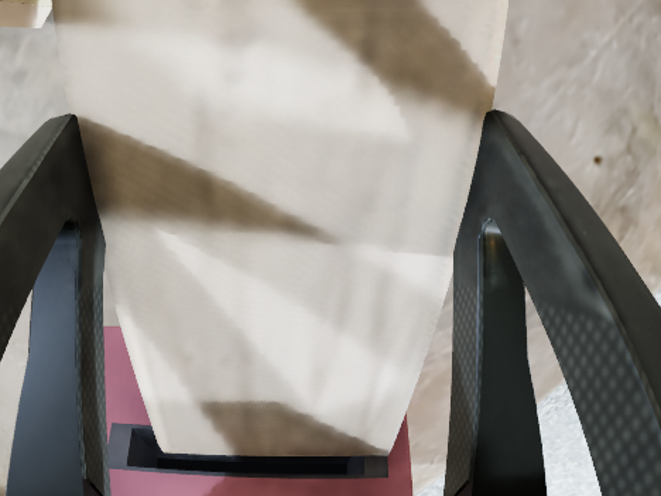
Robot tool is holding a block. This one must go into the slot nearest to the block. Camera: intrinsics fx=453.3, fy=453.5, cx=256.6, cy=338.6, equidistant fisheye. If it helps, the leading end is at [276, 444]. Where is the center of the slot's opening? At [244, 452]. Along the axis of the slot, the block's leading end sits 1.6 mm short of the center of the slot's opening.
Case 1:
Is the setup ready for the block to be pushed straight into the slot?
No. Swing the block's back end 2.8 degrees left and 16.0 degrees to the near side, pivoting on its leading end. Move the block 8.1 mm left. Then push it straight in.
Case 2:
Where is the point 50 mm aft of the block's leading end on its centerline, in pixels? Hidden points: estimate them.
[280, 276]
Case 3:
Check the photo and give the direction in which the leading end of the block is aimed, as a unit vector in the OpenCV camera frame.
[0.02, 0.73, 0.68]
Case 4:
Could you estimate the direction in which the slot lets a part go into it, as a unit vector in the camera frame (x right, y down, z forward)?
[0.04, 0.51, 0.86]
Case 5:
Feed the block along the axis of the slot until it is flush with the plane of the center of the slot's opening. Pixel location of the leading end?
[276, 446]
